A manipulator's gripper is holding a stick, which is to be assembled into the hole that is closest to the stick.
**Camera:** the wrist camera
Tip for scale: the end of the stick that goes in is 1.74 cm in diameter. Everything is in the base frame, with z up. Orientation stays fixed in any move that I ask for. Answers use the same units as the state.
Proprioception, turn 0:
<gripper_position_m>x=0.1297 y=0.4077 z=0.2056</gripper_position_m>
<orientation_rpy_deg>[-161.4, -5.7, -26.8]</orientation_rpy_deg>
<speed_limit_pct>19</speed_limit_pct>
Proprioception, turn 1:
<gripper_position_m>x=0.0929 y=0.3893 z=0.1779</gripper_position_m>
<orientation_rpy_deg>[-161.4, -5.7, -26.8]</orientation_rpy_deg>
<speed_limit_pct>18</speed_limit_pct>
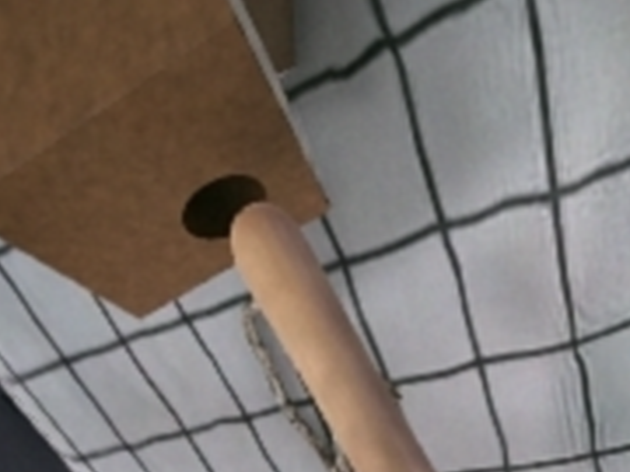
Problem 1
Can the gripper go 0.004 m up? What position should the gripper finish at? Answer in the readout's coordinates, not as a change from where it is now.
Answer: x=0.0929 y=0.3893 z=0.1819
